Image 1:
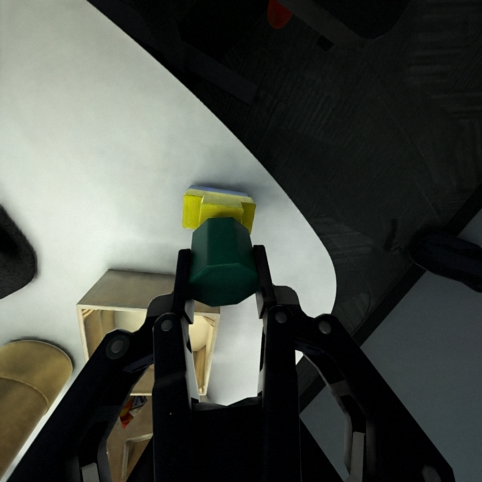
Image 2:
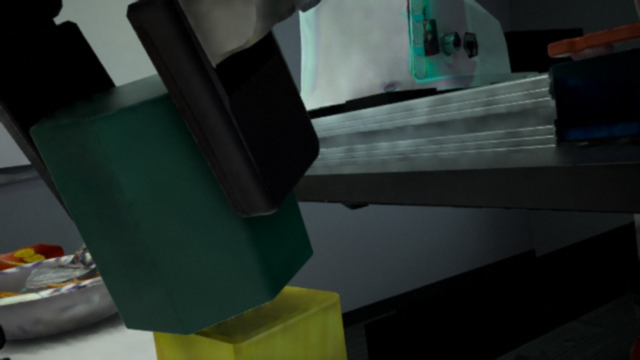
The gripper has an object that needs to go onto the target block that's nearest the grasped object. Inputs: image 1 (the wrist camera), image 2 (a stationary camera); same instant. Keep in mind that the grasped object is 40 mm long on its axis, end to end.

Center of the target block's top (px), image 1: (220, 225)
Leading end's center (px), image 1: (221, 239)
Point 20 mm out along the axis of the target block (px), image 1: (220, 236)
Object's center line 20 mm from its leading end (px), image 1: (222, 260)
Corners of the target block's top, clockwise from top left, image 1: (200, 202), (244, 208), (237, 247), (196, 242)
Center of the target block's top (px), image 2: (245, 305)
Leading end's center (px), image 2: (219, 274)
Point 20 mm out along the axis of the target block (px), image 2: (232, 214)
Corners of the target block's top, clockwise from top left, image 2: (146, 319), (252, 280), (343, 291), (235, 342)
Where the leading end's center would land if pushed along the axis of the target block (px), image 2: (225, 316)
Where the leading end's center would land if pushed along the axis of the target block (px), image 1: (220, 234)
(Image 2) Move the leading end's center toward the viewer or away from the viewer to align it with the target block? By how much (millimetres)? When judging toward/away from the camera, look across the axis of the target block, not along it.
5.1 mm away
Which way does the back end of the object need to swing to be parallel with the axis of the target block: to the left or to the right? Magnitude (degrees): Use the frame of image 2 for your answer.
11° right
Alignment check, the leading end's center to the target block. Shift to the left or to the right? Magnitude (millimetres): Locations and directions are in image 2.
4.4 mm right
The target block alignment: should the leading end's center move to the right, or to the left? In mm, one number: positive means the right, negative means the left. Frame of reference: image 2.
4.4
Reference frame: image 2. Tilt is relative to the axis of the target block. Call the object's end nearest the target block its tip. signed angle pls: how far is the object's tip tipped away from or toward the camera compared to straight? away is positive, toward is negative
+13°
